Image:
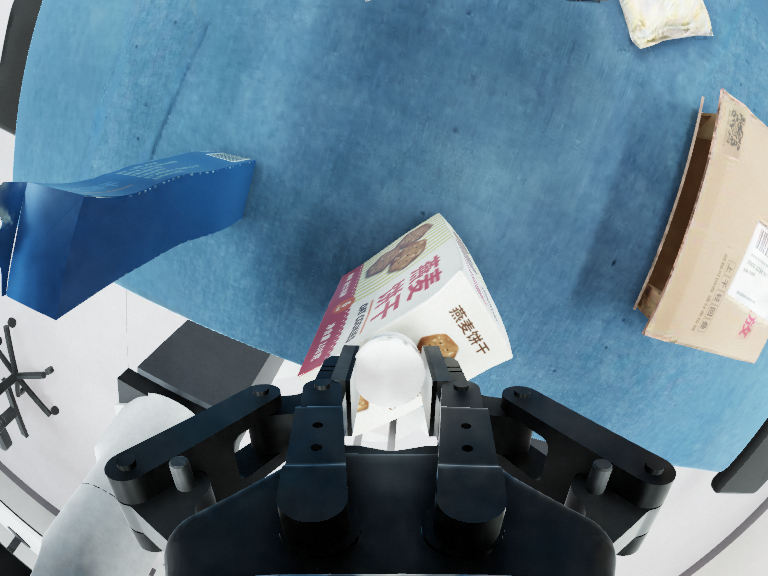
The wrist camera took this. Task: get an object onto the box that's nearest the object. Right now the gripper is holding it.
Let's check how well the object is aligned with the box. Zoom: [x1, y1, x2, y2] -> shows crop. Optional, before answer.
[300, 230, 560, 490]
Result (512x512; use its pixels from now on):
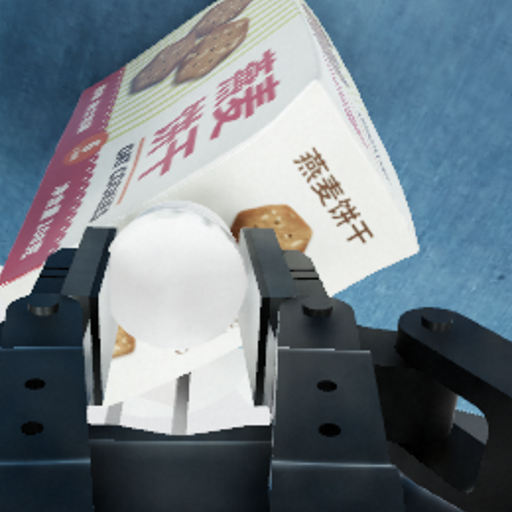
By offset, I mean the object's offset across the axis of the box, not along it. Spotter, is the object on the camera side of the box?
Yes
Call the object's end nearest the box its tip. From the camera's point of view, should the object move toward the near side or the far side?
Toward the far side.
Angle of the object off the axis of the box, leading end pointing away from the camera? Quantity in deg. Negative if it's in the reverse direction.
19
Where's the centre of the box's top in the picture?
(156, 305)
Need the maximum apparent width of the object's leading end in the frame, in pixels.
117
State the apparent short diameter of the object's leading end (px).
112
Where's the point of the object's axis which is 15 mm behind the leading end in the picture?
(175, 275)
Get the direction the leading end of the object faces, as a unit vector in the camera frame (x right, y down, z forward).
[0.06, -0.05, 1.00]
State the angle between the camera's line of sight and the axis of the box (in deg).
37
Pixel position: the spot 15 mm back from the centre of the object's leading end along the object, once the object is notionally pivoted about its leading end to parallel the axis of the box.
(174, 297)
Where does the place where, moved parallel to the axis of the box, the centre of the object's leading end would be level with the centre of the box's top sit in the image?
(180, 236)
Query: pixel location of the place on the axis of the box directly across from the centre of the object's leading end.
(153, 327)
